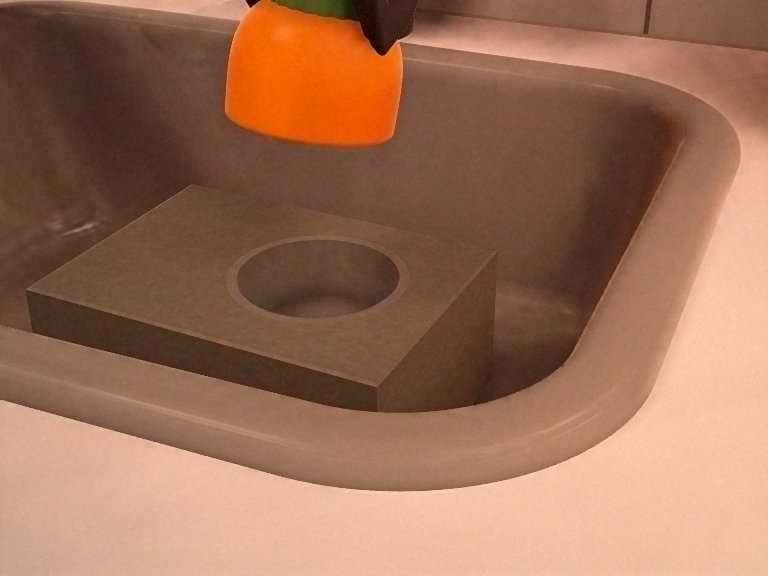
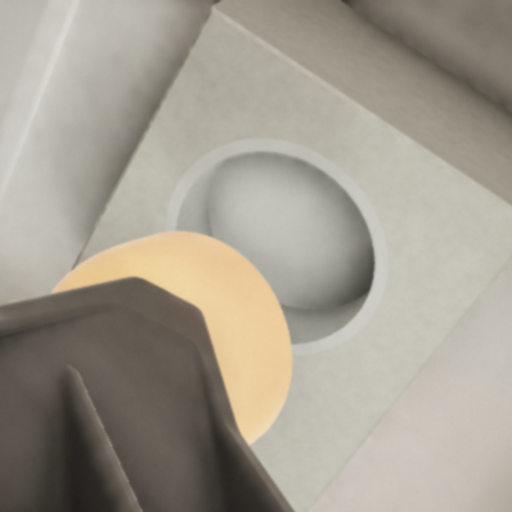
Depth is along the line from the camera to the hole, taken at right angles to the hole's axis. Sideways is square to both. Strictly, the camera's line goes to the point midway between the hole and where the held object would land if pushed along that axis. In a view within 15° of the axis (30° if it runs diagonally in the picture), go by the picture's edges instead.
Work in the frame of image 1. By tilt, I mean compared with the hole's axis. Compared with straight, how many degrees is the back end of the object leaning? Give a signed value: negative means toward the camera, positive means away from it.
+6°
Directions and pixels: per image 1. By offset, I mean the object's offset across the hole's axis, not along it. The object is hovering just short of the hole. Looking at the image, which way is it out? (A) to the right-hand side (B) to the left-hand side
B
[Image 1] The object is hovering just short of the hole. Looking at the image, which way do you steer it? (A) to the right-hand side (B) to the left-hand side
A
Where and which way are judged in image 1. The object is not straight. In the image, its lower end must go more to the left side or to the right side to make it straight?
right
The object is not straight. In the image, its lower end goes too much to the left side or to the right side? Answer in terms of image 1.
left
